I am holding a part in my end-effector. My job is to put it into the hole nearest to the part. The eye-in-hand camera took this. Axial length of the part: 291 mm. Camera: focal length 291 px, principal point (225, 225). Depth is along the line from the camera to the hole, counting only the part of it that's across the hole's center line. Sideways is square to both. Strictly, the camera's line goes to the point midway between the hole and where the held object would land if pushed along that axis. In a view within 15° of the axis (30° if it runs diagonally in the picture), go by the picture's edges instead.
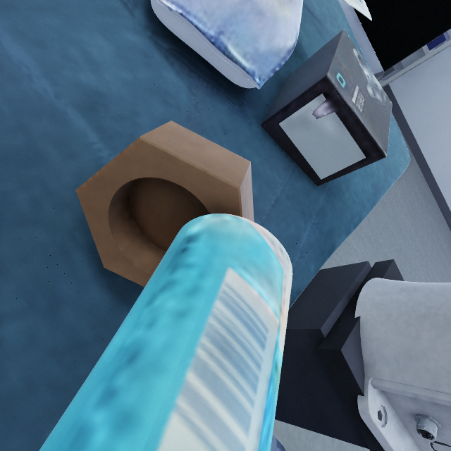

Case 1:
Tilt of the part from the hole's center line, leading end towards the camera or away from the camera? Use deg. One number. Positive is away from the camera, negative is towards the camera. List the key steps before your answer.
Leading end at (233, 261)
30 mm back along its center line: (207, 330)
If it were straight, that would be at (214, 323)
The difference has a component of 9.7 px away from the camera
At about 2.35 px/mm, that's 9.7 / 2.35 = 4.1 mm
Its back end leans asin(4.1 / 30) = 8° that way, so its leading end points towards the camera
Final answer: -8
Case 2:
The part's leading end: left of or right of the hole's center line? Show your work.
Leading end at (233, 261), hole at (162, 233)
Gap along the axis ≈ 10.5 mm
Pushed straight in, it lands at (237, 246)
Its miss has a component of 72.9 px right
Scale that way ≈ 2.42 px/mm
Offset = 72.9 / 2.42 = 30.1 mm
Final answer: right
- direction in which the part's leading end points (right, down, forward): [0.27, -0.58, 0.77]
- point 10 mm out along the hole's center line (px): (152, 246)
